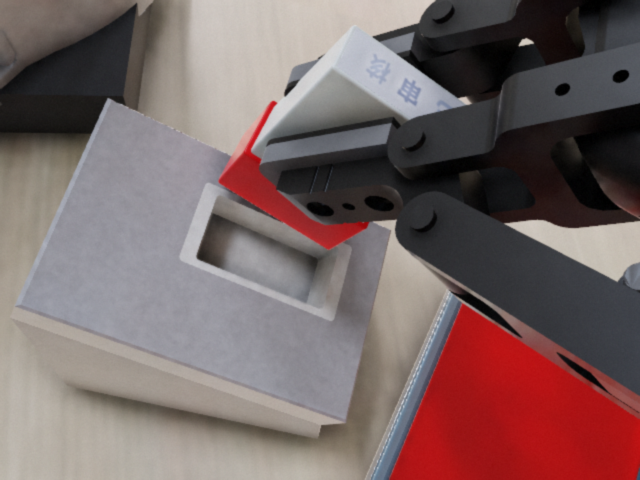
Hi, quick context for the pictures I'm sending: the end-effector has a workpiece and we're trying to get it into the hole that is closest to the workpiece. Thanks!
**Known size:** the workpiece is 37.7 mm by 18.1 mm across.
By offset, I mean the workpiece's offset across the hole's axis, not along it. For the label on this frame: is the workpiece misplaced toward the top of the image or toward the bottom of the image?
Top

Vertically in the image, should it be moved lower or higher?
Lower

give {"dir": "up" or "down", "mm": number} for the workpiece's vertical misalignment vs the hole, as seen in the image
{"dir": "up", "mm": 17.3}

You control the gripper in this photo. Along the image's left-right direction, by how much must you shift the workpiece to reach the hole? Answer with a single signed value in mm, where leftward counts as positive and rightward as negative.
+2.9 mm

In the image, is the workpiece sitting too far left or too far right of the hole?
Right

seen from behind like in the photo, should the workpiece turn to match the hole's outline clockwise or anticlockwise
anticlockwise

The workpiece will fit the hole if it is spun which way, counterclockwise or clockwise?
counterclockwise
